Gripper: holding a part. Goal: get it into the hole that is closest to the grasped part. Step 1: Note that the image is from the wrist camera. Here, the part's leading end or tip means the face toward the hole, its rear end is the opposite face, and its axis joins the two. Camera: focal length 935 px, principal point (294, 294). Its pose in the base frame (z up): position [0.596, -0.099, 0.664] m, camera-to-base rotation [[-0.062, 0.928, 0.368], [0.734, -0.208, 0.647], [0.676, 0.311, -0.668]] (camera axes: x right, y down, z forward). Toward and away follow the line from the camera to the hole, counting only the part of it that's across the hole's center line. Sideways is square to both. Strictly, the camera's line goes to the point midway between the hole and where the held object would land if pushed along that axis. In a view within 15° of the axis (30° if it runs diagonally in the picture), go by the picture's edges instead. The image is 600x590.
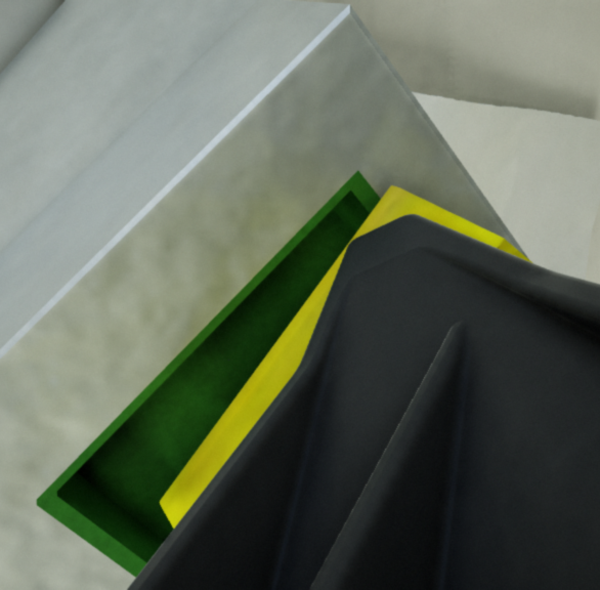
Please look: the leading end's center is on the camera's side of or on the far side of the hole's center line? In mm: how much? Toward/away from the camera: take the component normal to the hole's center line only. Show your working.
Leading end at (337, 389), hole at (271, 402)
Gap along the axis ≈ 2.6 mm
Pushed straight in, it lands at (330, 383)
Its miss has a component of 31.2 px away from the camera
Scale that way ≈ 5.04 px/mm
Offset = 31.2 / 5.04 = 6.2 mm
Answer: far side, 6.2 mm
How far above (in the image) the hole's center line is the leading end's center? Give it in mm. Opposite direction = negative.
8.9
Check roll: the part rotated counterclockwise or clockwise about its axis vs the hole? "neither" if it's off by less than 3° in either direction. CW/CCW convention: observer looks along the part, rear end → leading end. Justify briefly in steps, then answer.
Across its leading end, its midline runs from (225, 541) to (448, 239)
Matched to the hole, that would run from (206, 528) to (464, 256)
So it's rolled about 9° counterclockwise
Answer: counterclockwise
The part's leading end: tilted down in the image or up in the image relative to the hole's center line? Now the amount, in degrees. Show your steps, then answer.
Leading end at (337, 389)
10 mm back along its center line: (366, 413)
If it were straight, that would be at (367, 414)
The difference has a component of 0.9 px up in the image
At about 6.49 px/mm, that's 0.9 / 6.49 = 0.1 mm
Its rear end leans asin(0.1 / 10) = 1° that way, so its leading end points down in the image
Answer: down, 1°
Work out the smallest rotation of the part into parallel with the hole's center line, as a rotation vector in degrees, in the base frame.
[0, 1, 0]
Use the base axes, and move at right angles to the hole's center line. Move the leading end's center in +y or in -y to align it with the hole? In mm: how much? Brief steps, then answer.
Move down in the image ≈ 8.9 mm, along [0.69, -0.70, -0.18]
Move away from the camera ≈ -6.2 mm, along [0.72, 0.64, 0.27]
y: 8.9 × -0.7 + -6.2 × 0.64 = -10.2 mm
Answer: -y, 10.2 mm
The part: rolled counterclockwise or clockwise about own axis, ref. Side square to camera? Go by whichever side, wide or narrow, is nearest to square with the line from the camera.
counterclockwise
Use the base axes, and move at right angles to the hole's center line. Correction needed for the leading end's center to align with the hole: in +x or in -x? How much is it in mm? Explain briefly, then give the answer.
Move down in the image ≈ 8.9 mm, along [0.69, -0.70, -0.18]
Move away from the camera ≈ -6.2 mm, along [0.72, 0.64, 0.27]
x: 8.9 × 0.69 + -6.2 × 0.72 = 1.7 mm
Answer: +x, 1.7 mm
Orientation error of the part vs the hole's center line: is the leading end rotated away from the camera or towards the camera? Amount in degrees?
away, 1°
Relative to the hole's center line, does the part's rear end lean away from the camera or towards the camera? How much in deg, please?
towards, 1°
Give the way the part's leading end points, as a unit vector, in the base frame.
[0.09, 0.32, -0.94]
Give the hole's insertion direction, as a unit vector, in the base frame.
[0.07, 0.32, -0.95]
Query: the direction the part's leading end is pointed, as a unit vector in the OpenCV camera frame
[-0.41, -0.27, 0.87]
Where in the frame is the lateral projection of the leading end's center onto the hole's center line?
(277, 409)
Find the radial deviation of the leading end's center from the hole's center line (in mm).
10.9 mm
